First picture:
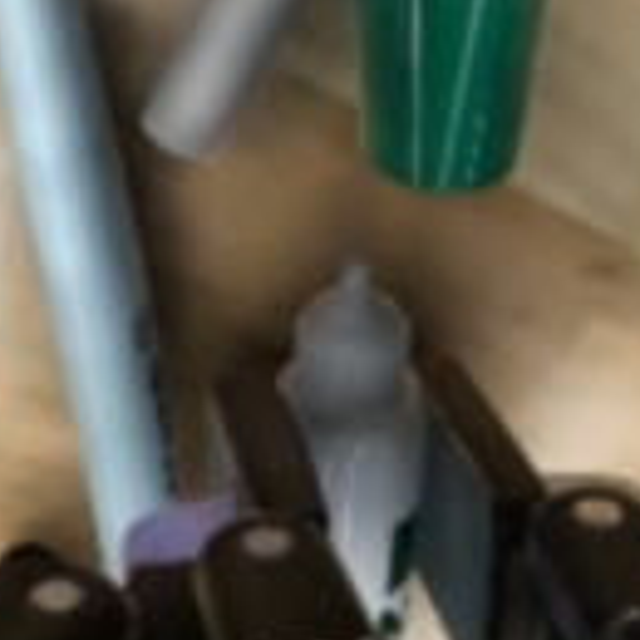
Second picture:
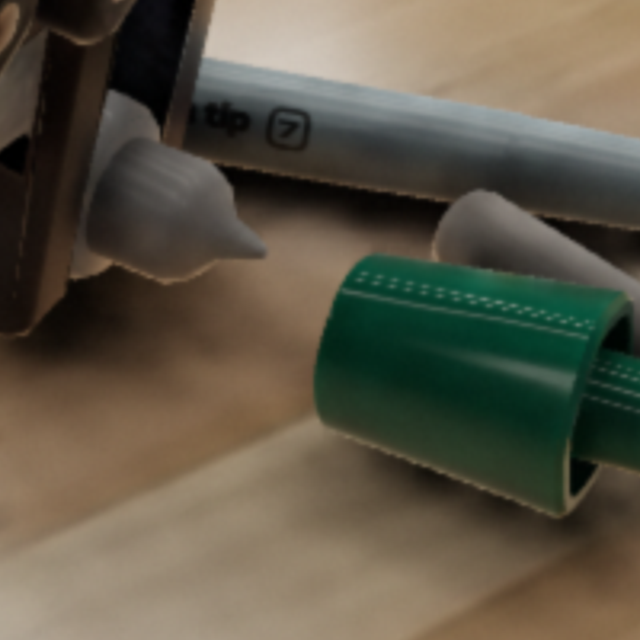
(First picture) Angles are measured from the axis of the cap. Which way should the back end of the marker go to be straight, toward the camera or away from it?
Away from the camera, by 8°.
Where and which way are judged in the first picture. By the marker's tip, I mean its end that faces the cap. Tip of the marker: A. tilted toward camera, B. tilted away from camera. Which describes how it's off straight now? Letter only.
B
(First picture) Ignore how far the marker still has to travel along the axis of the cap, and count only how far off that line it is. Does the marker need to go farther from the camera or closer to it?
Farther from the camera, by 2.2 mm.
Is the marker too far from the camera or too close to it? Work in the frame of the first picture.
Too close to the camera, by 2.2 mm.
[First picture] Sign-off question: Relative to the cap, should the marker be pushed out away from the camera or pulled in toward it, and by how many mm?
Out away from the camera, 2.2 mm
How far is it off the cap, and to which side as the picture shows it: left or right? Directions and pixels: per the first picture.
7.5 mm to the left
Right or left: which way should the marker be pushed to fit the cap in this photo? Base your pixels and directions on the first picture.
It should be pushed to the right.
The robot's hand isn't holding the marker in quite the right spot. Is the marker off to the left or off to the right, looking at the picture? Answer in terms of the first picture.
It's off to the left.
